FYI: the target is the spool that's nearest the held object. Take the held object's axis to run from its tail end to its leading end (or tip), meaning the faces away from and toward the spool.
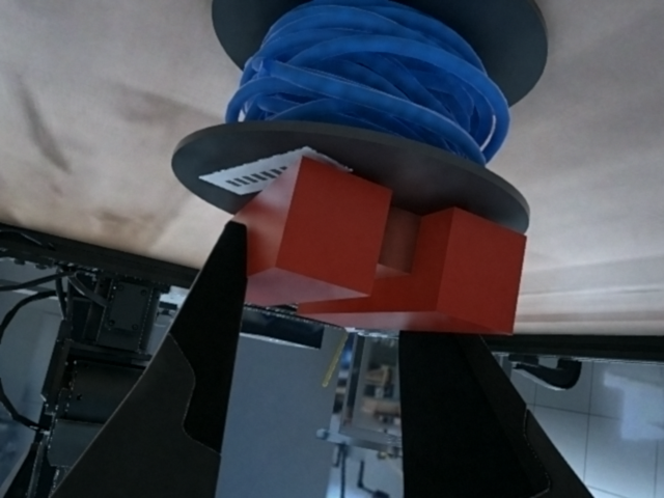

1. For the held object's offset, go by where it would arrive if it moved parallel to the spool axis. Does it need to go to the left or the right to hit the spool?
left
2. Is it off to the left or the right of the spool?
right
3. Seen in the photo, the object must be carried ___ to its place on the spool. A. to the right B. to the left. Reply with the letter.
B
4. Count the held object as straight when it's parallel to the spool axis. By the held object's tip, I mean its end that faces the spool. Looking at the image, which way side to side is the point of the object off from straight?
Right
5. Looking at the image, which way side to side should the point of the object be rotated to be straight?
Left
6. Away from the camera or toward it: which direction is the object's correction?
Toward the camera.
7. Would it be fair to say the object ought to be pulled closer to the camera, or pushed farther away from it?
pulled
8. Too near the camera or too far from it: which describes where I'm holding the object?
Too far from it.
